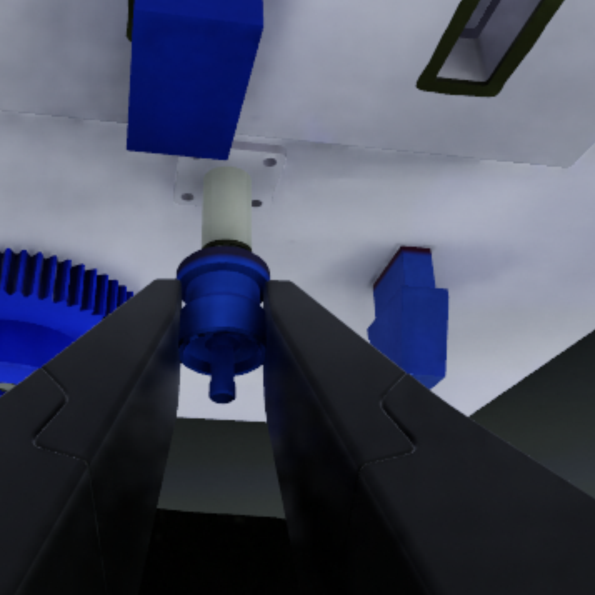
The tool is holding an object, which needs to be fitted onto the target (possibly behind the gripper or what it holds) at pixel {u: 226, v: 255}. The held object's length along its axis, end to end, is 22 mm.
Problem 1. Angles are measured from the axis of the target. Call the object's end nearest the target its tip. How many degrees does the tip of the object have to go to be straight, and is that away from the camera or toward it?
10.1°, toward the camera
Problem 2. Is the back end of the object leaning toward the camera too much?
Yes
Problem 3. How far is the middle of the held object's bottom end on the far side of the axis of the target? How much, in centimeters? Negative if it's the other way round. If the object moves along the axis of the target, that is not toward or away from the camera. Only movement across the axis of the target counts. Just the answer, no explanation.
-0.38
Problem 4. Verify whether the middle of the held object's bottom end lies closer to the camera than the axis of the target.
Yes
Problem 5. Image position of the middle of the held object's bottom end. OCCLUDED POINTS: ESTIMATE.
[223, 272]
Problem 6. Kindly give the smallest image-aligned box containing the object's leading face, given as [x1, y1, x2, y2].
[176, 243, 269, 300]
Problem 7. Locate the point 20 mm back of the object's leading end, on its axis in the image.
[222, 384]
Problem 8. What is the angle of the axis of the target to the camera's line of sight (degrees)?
60.0°
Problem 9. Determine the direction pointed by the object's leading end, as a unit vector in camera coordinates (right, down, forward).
[0.02, -0.79, 0.61]
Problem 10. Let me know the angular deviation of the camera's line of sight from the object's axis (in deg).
51.3°
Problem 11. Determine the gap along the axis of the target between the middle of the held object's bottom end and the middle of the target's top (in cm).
0.54 cm
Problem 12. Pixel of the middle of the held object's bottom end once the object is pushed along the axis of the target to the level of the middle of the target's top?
[223, 243]
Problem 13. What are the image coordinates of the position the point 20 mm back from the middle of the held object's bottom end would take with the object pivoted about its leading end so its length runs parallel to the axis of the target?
[222, 394]
